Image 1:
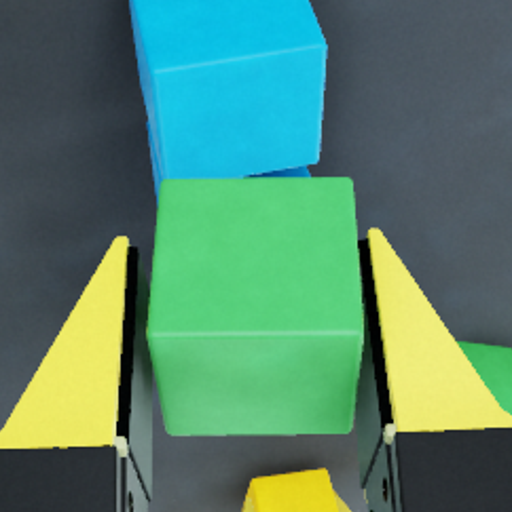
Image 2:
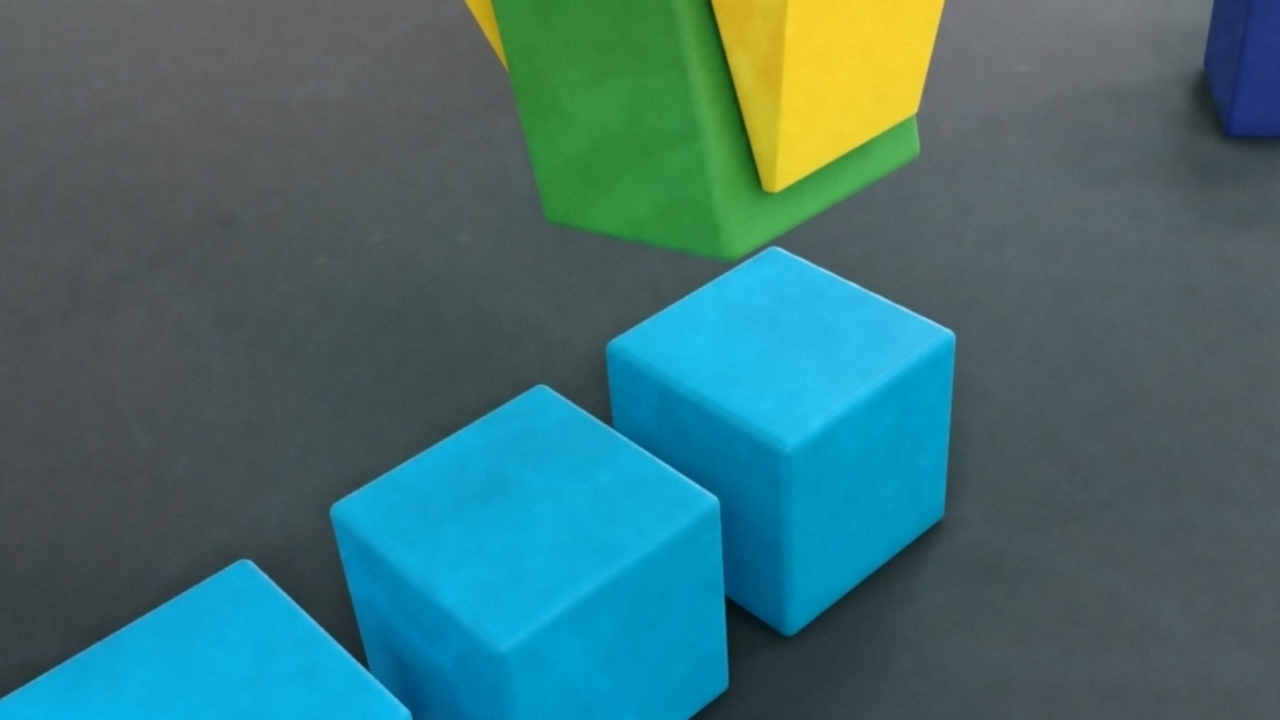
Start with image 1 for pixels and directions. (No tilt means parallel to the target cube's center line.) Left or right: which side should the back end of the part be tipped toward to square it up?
Right
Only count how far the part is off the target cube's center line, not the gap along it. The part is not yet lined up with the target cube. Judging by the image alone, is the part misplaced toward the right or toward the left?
Toward the left
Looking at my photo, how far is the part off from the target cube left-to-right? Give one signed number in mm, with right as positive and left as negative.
-2.9 mm
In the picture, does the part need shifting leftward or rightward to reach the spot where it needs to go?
It needs shifting rightward.
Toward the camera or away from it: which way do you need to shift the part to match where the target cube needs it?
Toward
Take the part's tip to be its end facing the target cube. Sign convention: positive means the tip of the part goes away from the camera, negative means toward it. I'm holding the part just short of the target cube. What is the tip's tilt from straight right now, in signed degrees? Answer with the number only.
4
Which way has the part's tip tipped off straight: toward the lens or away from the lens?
Away from the lens, by 4°.
